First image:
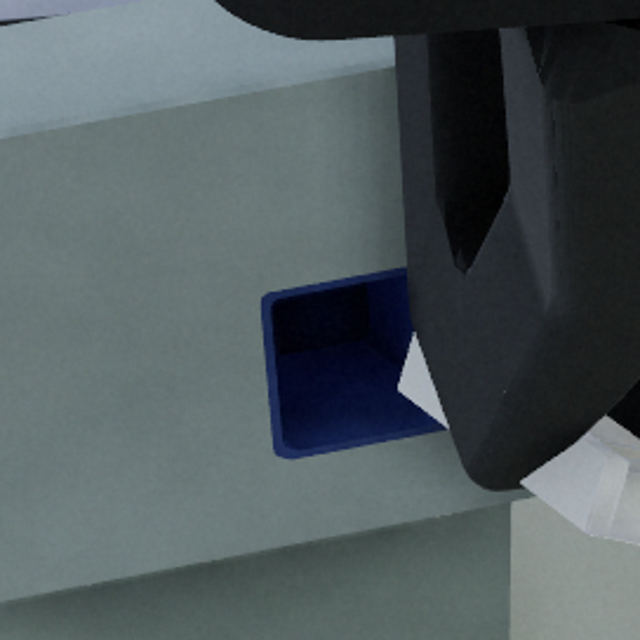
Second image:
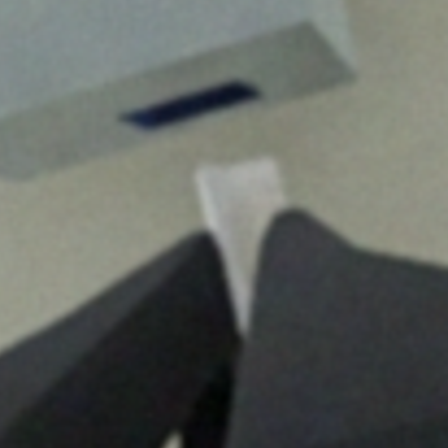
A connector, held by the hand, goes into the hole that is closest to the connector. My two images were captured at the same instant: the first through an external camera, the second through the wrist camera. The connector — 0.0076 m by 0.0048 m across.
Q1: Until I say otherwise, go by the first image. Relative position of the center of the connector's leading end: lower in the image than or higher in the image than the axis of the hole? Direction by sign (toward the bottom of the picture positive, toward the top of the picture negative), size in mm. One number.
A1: -1

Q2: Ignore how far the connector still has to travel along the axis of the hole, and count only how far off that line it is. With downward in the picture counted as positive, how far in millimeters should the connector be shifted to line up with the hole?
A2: +1 mm

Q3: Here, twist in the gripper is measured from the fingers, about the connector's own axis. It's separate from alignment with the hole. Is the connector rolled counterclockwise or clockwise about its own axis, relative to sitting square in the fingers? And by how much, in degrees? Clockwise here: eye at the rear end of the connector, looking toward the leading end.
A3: clockwise, 15.9°

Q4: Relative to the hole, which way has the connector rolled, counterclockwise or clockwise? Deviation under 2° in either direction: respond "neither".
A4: clockwise

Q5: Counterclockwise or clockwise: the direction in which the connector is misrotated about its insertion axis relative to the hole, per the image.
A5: clockwise
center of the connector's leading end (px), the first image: (462, 366)
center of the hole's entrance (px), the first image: (374, 358)
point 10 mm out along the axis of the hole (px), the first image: (432, 401)
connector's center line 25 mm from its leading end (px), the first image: (616, 480)
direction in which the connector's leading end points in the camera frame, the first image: [-0.28, -0.30, 0.91]
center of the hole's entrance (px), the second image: (192, 106)
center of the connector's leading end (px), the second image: (234, 162)
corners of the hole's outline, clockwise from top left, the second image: (121, 116), (237, 80), (260, 97), (152, 130)
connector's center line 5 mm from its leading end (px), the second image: (245, 209)
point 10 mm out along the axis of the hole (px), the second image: (214, 198)
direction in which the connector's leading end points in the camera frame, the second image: [-0.24, -0.97, 0.07]
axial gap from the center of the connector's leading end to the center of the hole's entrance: 7 mm
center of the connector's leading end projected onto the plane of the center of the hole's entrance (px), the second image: (218, 96)
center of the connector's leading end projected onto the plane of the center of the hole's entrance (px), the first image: (420, 336)
